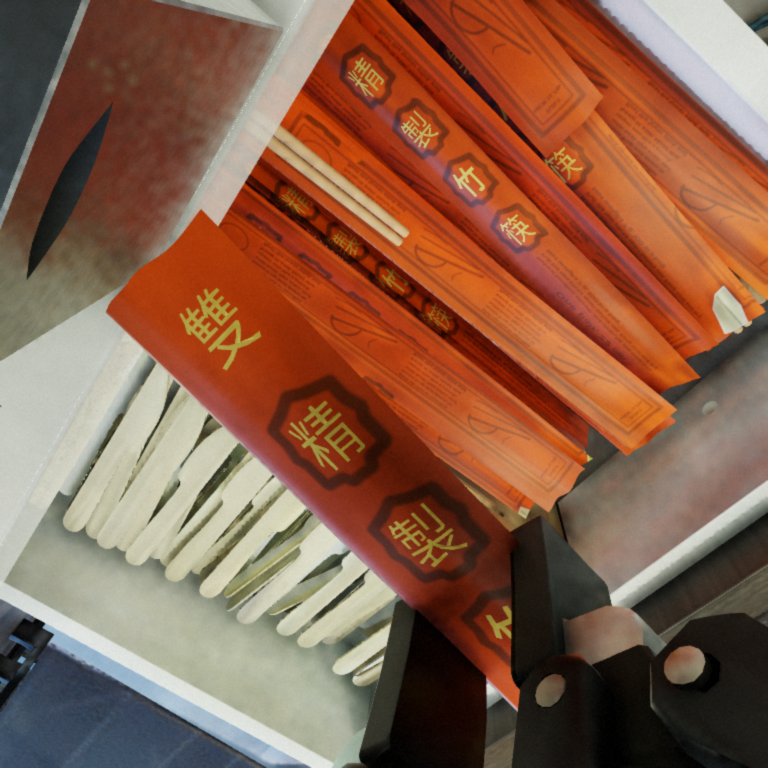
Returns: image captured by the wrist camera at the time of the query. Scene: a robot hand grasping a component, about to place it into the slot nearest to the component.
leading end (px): (148, 260)
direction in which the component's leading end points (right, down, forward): [-0.68, -0.72, -0.17]
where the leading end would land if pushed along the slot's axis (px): (94, 223)
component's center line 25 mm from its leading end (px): (253, 367)
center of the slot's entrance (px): (65, 197)
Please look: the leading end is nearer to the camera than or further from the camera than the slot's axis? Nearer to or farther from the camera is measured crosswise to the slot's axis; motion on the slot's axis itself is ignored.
further
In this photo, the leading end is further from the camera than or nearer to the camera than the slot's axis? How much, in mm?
16 mm further
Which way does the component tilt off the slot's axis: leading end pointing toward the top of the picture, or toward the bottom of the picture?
up
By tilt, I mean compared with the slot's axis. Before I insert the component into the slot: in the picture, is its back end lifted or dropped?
Dropped
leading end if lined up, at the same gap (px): (129, 241)
